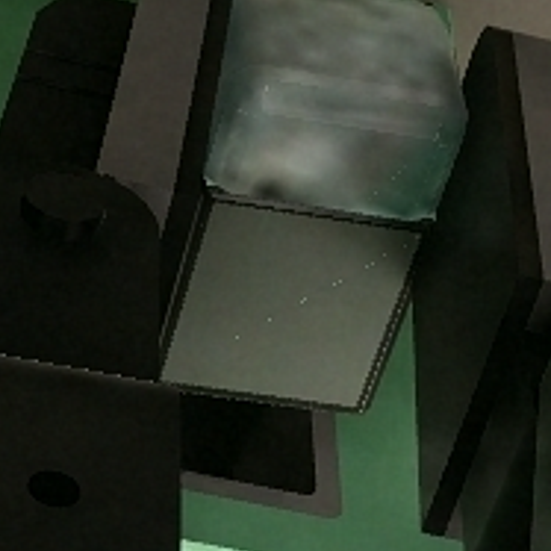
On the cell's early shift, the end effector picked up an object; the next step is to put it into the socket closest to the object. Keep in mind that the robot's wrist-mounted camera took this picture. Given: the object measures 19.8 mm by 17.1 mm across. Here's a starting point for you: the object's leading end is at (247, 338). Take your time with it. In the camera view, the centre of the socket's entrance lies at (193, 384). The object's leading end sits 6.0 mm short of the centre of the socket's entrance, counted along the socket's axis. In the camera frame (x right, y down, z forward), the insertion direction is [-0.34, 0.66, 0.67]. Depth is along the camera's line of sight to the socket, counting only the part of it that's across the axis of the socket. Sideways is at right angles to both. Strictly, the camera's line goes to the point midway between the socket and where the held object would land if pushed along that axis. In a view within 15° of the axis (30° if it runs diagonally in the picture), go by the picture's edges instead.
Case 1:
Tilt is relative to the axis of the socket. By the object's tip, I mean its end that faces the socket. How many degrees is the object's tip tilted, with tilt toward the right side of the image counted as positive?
9°
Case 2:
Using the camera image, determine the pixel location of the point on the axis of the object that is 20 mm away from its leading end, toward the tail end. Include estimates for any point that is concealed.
(307, 158)
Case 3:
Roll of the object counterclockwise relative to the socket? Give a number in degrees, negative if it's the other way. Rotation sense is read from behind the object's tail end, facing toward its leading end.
0
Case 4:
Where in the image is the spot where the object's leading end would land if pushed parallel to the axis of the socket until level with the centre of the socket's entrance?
(223, 381)
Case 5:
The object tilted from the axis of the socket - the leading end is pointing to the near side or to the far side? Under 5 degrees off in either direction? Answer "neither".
neither
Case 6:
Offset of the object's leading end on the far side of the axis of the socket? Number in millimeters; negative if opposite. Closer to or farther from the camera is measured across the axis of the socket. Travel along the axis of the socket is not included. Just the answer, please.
2
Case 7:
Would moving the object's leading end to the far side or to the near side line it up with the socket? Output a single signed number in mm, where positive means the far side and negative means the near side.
-2
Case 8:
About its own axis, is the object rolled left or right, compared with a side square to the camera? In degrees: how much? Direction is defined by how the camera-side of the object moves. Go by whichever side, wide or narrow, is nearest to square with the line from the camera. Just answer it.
16 degrees right
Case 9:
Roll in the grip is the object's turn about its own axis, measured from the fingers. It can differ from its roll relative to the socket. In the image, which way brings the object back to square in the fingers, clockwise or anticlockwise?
clockwise
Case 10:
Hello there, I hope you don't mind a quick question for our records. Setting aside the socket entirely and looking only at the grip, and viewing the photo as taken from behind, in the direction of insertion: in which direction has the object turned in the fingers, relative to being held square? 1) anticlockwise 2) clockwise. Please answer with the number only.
1
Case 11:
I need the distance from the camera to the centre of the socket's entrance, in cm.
19.0 cm
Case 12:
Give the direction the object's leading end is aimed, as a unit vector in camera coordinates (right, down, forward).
[-0.23, 0.76, 0.61]
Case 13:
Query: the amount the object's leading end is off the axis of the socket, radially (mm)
3
